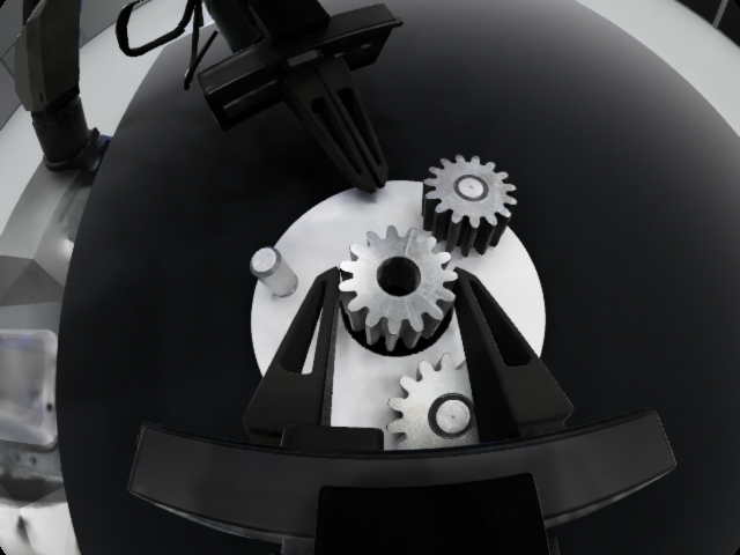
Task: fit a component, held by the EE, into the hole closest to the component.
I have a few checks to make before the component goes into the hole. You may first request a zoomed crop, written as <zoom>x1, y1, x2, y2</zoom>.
<zoom>270, 170, 500, 400</zoom>
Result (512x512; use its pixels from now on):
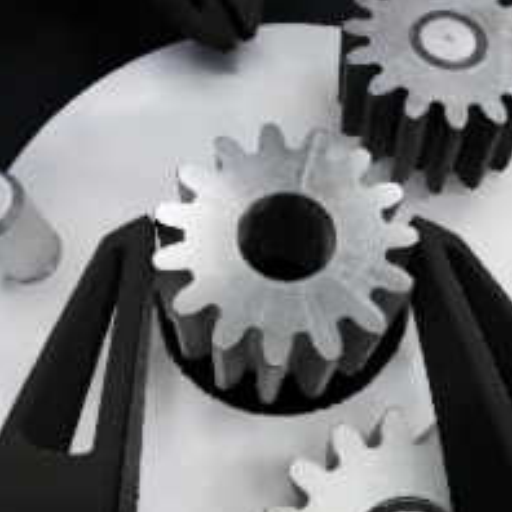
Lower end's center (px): (277, 293)
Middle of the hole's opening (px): (281, 288)
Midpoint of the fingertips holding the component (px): (282, 230)
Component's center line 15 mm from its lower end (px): (282, 263)
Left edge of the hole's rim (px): (154, 298)
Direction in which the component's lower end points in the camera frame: [0.02, 0.42, 0.91]
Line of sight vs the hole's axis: 20°
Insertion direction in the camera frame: [0.10, 0.41, 0.90]
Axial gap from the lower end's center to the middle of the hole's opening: 3.7 mm
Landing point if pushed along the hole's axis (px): (278, 300)
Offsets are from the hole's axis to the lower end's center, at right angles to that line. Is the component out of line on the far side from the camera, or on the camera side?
On the camera side, 2.3 mm.
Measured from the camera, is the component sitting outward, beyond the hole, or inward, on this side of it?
Inward
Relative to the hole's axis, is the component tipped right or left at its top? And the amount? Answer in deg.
5° right
